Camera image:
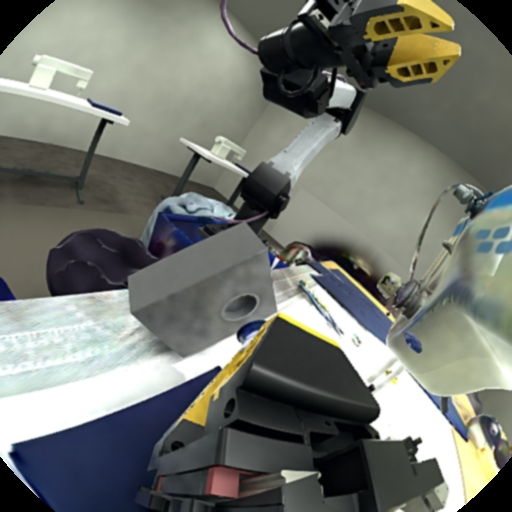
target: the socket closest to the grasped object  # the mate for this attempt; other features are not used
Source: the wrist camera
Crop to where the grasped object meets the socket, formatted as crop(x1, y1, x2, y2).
crop(190, 280, 290, 380)
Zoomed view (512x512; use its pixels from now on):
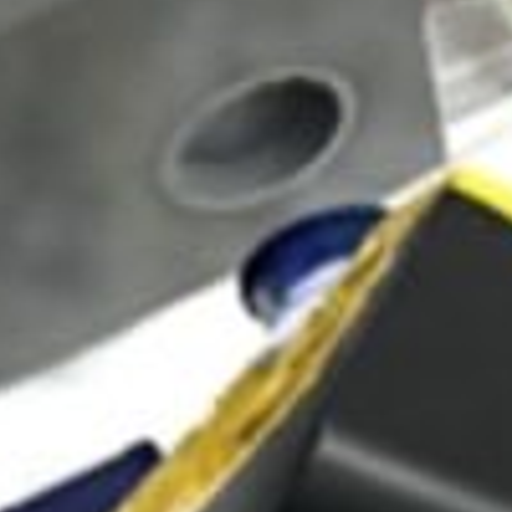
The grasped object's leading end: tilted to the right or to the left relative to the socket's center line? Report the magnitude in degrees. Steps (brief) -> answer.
Leading end at (329, 266)
10 mm back along its center line: (357, 335)
If it were straight, that would be at (369, 335)
The difference has a component of 10.9 px to the left
At about 9.05 px/mm, that's 10.9 / 9.05 = 1.2 mm
Its rear end leans asin(1.2 / 10) = 7° that way, so its leading end points to the right
So: right, 7 degrees
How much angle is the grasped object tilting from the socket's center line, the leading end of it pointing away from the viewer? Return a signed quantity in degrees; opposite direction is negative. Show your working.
If it were straight, the grasped object would be seen about 64° from end-on
It's seen about 57° from end-on
Its rear end leans 64 - 57 = 7° toward the viewer, so its leading end points away from the viewer
So: 7
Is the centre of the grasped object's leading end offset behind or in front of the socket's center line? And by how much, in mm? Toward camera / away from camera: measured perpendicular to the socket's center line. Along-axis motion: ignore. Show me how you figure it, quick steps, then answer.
Leading end at (329, 266), socket at (260, 142)
Gap along the axis ≈ 23.5 mm
Pushed straight in, it lands at (247, 119)
Its miss has a component of 25.8 px toward the viewer
Scale that way ≈ 4.3 px/mm
Offset = 25.8 / 4.3 = 6.0 mm
So: in front, 6.0 mm
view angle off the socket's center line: 57 degrees
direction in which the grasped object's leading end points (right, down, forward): [-0.31, -0.56, 0.77]
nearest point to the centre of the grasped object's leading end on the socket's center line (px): (340, 284)
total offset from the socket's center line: 6.0 mm
